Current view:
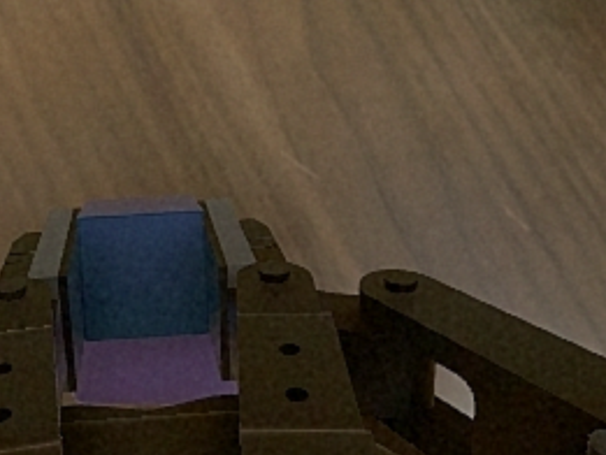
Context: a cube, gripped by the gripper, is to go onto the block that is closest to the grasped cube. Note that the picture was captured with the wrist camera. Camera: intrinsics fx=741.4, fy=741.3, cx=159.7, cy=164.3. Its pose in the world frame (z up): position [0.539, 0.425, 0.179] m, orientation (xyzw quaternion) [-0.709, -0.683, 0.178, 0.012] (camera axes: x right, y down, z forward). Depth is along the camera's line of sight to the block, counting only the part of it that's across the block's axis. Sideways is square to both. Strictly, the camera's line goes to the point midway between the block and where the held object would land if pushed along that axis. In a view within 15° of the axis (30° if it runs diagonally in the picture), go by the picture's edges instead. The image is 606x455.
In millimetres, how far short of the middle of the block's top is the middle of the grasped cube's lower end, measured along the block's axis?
Unclear from nearly end-on: probably 2 to 21 mm. A look from the side would help.
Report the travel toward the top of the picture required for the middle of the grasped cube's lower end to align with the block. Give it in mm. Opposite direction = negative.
-12.0
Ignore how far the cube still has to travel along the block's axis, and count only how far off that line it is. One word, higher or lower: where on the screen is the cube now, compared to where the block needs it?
higher
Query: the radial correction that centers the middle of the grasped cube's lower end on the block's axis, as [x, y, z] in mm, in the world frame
[13.4, 0.5, 0.0]
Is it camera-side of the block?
No.
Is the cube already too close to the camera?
No
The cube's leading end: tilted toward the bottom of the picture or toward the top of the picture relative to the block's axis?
Up
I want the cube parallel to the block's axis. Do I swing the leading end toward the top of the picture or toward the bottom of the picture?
Down
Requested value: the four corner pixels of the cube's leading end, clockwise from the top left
(84, 200), (193, 193), (198, 300), (90, 307)
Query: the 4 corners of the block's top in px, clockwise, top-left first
(76, 233), (236, 225), (242, 403), (71, 402)
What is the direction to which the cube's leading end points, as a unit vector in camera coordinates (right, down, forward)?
[-0.04, -0.09, 1.00]
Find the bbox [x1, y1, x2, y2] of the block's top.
[71, 225, 242, 403]
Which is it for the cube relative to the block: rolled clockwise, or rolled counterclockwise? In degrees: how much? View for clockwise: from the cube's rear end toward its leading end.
Counterclockwise, 0.6°
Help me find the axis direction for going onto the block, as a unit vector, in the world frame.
[0.00, 0.00, -1.00]
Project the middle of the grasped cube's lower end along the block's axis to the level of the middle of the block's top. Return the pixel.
(152, 256)
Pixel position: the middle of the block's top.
(154, 313)
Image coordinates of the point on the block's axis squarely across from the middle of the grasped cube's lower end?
(144, 310)
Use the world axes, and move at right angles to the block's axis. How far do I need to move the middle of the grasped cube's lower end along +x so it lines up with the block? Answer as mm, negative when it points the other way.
13.4
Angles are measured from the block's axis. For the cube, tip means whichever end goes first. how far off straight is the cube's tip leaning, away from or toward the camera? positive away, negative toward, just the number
+22.7°
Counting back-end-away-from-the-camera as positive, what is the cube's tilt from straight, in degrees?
-22.7 degrees
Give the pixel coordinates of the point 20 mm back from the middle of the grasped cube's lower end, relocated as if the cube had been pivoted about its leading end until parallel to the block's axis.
(116, 236)
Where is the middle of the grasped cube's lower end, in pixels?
(142, 250)
